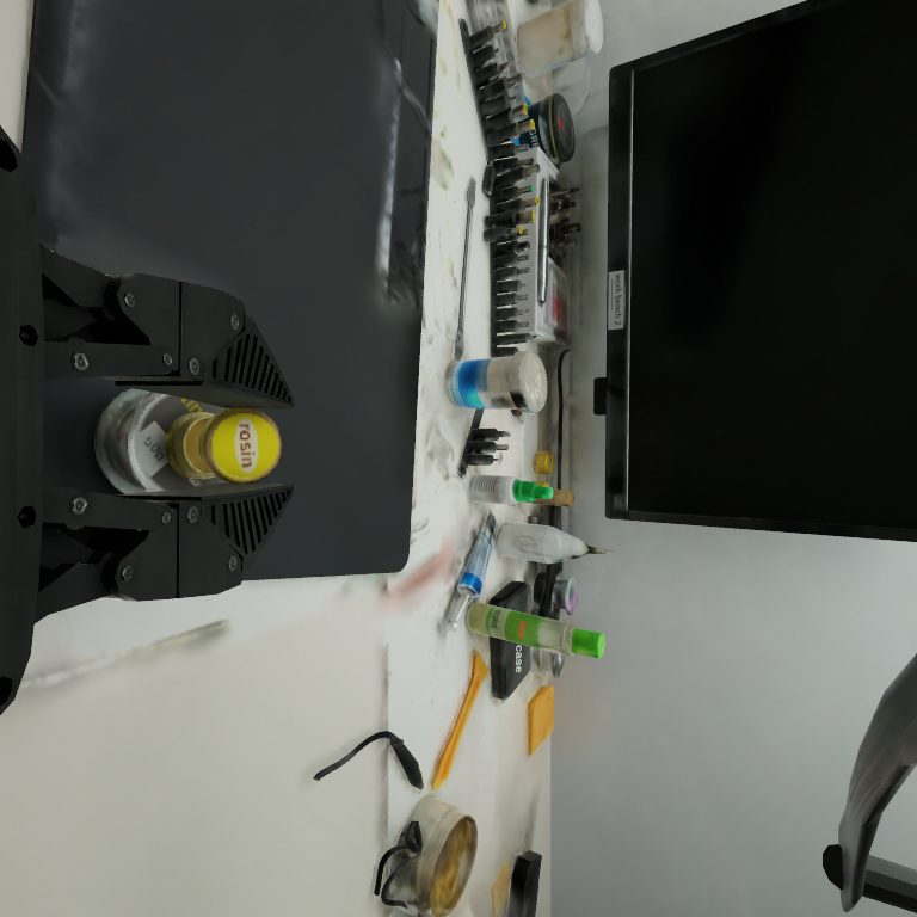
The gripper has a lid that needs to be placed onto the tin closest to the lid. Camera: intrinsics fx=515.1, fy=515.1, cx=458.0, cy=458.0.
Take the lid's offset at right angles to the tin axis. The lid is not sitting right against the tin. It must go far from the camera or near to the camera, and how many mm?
Far from the camera, by 6.2 mm.
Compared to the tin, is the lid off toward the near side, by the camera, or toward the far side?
Toward the near side, 6.2 mm.
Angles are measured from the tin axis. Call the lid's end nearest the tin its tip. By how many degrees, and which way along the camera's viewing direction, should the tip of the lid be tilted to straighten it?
18.5° toward the camera
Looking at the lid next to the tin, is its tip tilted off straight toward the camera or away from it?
Its tip is tilted off away from the camera.
